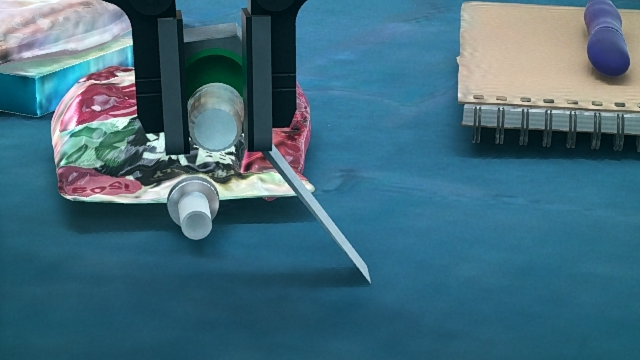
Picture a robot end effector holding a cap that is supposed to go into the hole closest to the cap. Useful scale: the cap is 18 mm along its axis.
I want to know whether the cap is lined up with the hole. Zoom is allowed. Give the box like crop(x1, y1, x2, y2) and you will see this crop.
crop(120, 0, 300, 180)
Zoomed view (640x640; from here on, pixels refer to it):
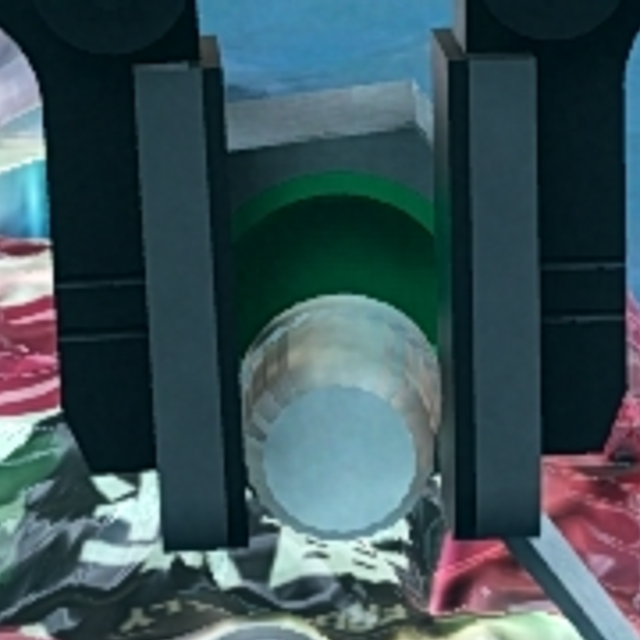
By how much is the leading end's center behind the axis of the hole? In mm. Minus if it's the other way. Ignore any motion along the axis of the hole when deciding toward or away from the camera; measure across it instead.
+4
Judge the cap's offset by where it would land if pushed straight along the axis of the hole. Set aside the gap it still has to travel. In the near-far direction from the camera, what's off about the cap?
It's too far from the camera.
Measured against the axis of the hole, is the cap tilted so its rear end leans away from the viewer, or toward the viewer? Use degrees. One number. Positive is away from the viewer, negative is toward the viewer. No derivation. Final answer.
+1.3
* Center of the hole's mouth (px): (335, 314)
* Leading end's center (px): (339, 389)
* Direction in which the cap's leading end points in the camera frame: [-0.05, -0.34, 0.94]
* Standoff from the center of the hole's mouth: 7 mm
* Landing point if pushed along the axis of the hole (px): (339, 365)
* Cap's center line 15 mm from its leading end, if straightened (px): (340, 443)
